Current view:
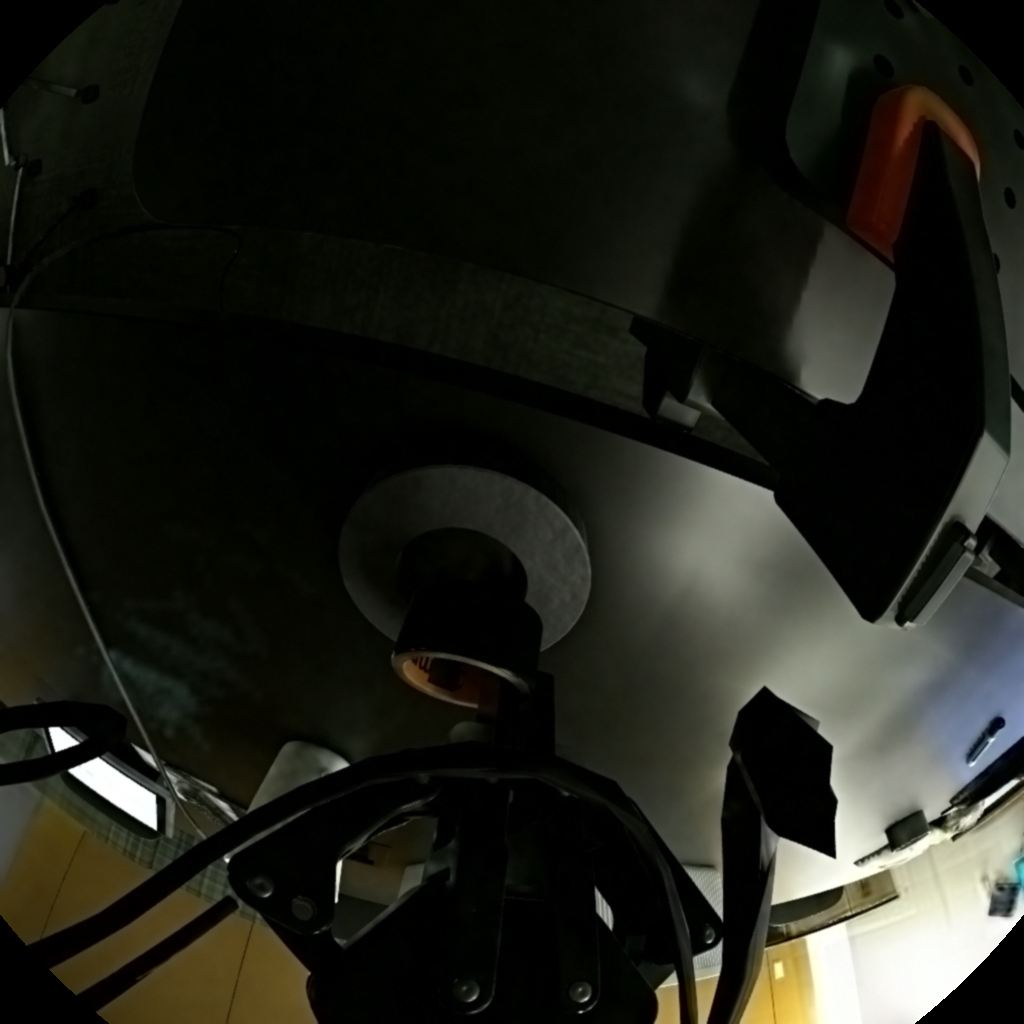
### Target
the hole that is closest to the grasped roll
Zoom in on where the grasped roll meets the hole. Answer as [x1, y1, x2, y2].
[280, 440, 600, 760]
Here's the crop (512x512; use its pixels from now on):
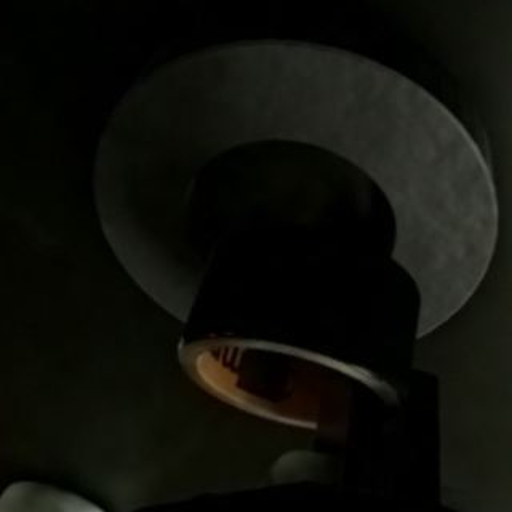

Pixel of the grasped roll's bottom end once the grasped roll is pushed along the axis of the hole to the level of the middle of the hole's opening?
[318, 255]

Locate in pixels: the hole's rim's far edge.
[275, 301]

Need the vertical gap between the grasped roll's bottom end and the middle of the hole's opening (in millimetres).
9.3

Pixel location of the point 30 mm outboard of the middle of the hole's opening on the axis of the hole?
[265, 329]

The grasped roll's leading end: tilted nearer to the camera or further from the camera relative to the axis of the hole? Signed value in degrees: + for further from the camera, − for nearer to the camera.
-16.0

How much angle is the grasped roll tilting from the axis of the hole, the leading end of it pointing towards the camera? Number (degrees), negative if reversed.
+16.0

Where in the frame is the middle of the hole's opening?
[288, 229]

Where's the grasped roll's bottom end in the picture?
[313, 284]

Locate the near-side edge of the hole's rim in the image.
[304, 142]

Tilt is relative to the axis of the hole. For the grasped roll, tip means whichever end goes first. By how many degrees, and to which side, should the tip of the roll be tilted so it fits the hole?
3.7° to the left

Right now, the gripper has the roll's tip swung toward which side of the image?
Right

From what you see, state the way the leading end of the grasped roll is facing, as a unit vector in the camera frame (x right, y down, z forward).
[0.18, -0.71, 0.68]

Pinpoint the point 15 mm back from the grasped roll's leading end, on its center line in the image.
[297, 344]

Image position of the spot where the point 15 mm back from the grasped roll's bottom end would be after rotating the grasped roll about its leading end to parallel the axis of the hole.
[304, 335]

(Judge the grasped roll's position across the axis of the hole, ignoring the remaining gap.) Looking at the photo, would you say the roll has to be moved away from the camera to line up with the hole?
No

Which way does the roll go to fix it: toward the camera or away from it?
Toward the camera, 5.9 mm.

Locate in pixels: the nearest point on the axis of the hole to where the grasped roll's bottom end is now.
[281, 257]
